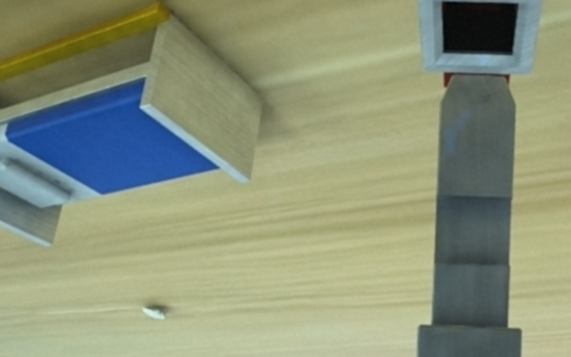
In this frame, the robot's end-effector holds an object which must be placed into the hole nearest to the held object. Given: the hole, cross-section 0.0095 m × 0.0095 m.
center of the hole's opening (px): (478, 35)
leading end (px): (477, 84)
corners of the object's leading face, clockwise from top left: (448, 71), (509, 73), (504, 95), (448, 94)
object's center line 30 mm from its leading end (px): (468, 325)
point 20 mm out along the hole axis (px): (471, 174)
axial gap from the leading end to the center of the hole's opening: 7.3 mm
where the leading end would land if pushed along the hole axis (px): (480, 35)
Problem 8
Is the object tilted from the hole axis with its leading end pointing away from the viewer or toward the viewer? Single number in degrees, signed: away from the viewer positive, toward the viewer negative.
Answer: -16.0
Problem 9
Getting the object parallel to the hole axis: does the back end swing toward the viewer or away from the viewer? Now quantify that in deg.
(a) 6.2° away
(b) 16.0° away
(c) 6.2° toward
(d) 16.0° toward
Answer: d
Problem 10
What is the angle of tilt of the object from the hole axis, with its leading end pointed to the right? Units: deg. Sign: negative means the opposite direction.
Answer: -0.7
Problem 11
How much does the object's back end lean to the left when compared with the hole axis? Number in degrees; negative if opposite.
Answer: -0.7
